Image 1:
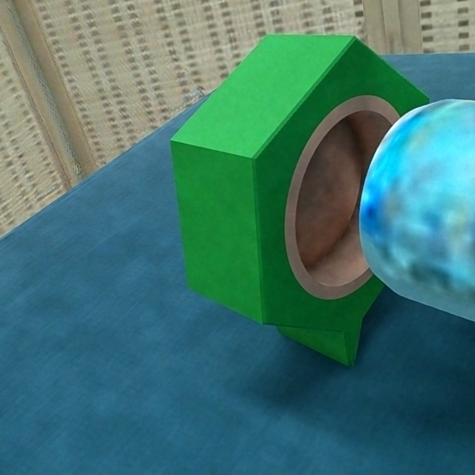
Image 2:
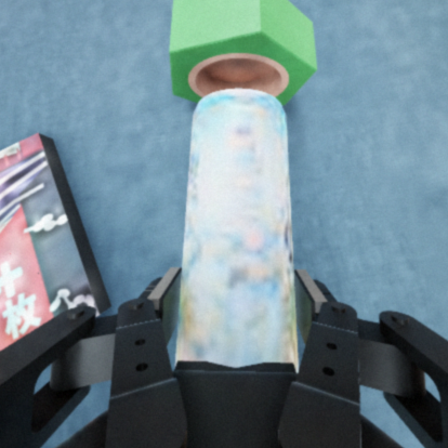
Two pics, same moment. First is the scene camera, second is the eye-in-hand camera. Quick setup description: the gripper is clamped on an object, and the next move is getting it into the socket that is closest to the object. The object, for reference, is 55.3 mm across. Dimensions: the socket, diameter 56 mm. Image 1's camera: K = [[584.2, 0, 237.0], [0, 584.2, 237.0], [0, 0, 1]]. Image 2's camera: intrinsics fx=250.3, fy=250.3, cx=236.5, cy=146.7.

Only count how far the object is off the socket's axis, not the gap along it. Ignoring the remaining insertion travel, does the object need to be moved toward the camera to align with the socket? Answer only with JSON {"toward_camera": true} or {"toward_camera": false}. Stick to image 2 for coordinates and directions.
{"toward_camera": false}

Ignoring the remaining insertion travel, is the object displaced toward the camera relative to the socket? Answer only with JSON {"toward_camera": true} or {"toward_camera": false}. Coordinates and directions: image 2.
{"toward_camera": true}

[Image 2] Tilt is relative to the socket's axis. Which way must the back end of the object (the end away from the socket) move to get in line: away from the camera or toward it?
Away from the camera

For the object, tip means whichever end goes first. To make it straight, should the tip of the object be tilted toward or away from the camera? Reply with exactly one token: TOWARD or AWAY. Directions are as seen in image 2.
TOWARD

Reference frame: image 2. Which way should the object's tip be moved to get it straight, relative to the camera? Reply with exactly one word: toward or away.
toward
